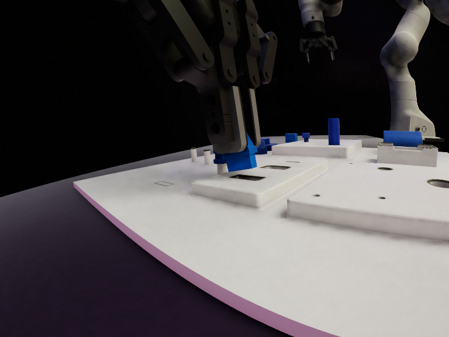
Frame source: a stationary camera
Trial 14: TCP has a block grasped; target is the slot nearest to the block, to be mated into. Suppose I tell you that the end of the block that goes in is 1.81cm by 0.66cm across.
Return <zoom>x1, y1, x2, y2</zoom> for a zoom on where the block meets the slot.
<zoom>200, 130, 300, 230</zoom>
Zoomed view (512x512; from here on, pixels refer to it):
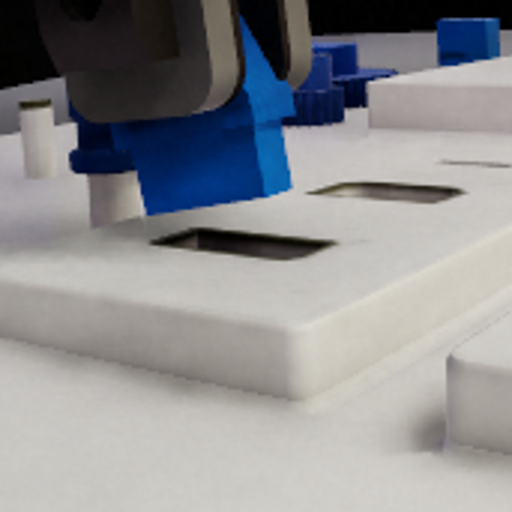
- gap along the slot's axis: 4.8 mm
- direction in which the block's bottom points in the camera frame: [0.20, 0.98, 0.05]
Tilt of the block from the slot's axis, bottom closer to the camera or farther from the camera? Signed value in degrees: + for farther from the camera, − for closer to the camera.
-6
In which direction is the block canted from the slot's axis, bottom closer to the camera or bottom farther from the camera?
closer
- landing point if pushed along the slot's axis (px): (220, 241)
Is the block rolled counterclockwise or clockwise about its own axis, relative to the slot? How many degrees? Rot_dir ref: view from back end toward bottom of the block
counterclockwise, 6°
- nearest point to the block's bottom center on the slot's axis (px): (238, 204)
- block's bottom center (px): (218, 203)
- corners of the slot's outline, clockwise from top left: (154, 242), (197, 229), (329, 242), (290, 258)
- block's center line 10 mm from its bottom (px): (202, 122)
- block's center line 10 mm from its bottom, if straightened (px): (213, 121)
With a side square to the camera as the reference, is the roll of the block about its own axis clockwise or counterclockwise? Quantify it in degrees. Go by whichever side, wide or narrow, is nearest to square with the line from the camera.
clockwise, 33°
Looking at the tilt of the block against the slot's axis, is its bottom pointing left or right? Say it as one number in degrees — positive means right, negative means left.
8
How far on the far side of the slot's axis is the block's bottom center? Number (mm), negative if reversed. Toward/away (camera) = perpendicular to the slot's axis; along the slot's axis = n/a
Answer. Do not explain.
1.3
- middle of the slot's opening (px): (240, 242)
